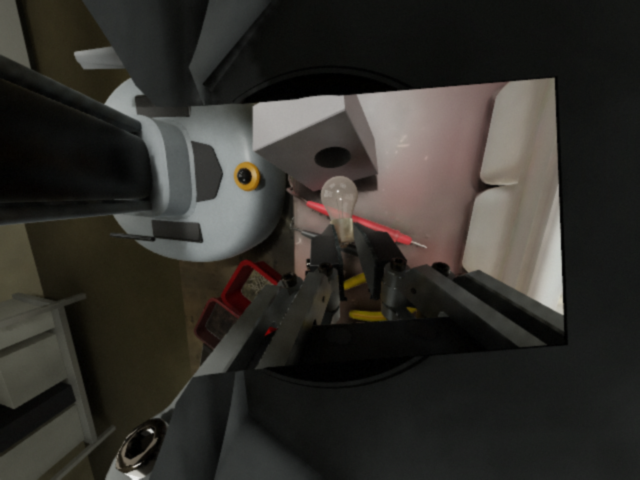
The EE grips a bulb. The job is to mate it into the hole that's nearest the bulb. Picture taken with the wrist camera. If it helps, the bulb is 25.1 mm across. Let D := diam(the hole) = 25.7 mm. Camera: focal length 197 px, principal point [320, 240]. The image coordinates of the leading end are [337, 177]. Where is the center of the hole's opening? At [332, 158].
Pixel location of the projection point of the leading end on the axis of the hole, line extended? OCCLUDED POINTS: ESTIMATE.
[334, 178]
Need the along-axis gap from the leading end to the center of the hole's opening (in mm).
15
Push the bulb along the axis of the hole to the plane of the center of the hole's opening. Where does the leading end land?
[335, 157]
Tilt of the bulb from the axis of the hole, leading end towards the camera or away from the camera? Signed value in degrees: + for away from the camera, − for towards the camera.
-8
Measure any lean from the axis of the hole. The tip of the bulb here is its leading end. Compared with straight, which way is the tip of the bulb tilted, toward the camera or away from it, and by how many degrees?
Toward the camera, 8°
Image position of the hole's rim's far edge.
[333, 167]
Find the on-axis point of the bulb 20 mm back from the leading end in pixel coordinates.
[340, 206]
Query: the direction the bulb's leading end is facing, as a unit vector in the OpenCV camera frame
[-0.09, -1.00, 0.03]
